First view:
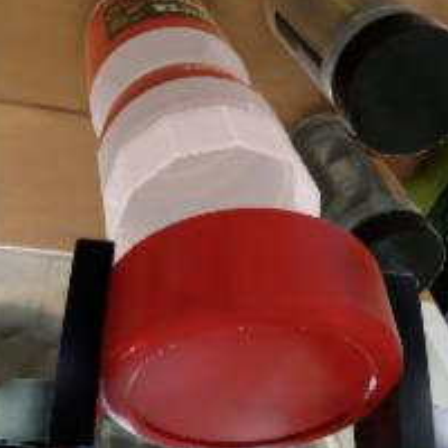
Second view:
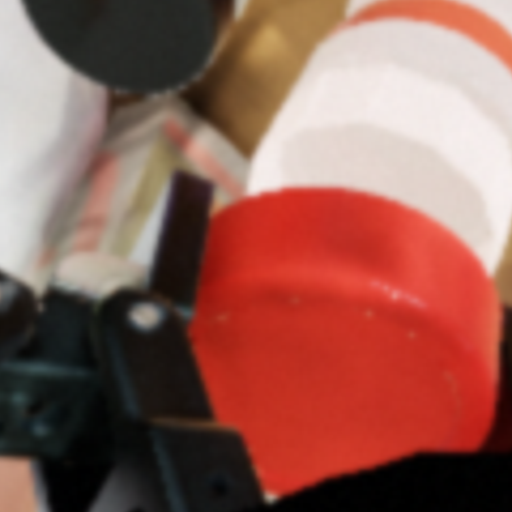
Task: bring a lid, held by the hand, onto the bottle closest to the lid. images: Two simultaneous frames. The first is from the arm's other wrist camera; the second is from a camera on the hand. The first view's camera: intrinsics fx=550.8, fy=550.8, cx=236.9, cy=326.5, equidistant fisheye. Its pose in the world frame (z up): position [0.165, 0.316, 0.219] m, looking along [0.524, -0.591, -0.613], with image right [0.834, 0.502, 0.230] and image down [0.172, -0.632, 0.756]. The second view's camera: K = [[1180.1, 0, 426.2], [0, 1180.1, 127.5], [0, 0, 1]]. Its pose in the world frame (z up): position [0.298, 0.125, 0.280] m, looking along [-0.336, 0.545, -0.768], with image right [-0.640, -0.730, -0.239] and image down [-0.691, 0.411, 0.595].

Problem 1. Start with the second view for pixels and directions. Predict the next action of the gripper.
Swing the lid's rear end 9° left and 4° to the far side, pivoting on its leading end. Then push it straight on.
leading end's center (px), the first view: (242, 310)
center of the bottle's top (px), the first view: (218, 235)
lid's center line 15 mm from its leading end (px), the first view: (249, 377)
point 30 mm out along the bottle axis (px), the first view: (251, 340)
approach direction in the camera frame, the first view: [-0.23, -0.76, 0.61]
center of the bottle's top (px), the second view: (372, 224)
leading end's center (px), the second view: (335, 311)
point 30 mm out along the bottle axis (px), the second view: (320, 346)
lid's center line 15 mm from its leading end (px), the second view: (321, 381)
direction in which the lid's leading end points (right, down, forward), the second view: [0.08, -0.60, 0.80]
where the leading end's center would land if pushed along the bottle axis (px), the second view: (372, 222)
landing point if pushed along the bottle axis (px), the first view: (218, 236)
